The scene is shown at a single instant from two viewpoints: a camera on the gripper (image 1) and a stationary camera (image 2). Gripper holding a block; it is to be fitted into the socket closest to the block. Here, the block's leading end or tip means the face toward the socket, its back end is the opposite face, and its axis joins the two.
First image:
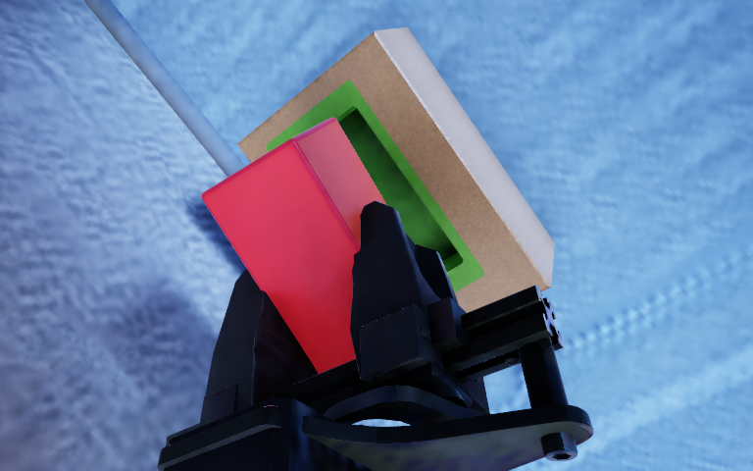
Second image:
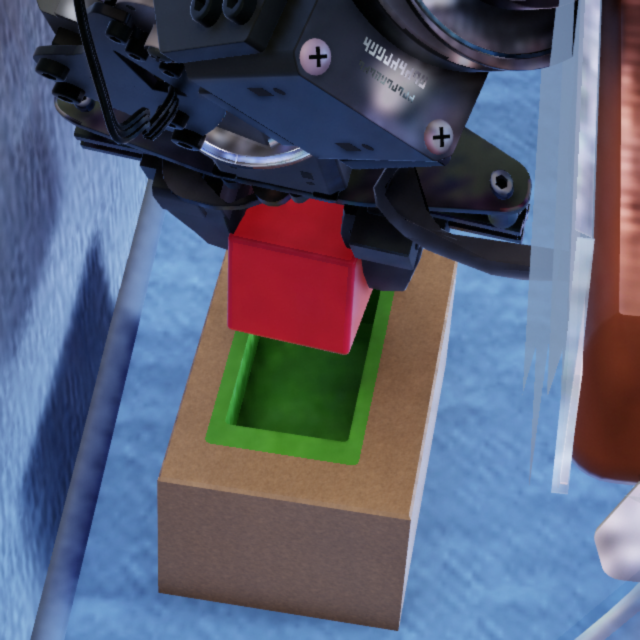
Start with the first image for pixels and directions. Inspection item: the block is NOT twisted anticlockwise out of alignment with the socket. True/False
True

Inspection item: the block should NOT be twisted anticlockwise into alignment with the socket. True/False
False

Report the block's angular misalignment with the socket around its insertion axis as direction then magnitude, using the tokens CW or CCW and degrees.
CW 6

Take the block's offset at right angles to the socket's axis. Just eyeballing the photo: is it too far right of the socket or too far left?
It's too far right.

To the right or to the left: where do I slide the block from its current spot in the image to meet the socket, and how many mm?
To the left, 1.3 mm

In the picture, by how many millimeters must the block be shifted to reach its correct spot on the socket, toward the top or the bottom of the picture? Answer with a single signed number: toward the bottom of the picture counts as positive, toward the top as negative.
+1.6 mm

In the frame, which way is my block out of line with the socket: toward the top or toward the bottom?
top

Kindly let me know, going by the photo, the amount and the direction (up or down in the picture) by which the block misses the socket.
Up, 1.6 mm
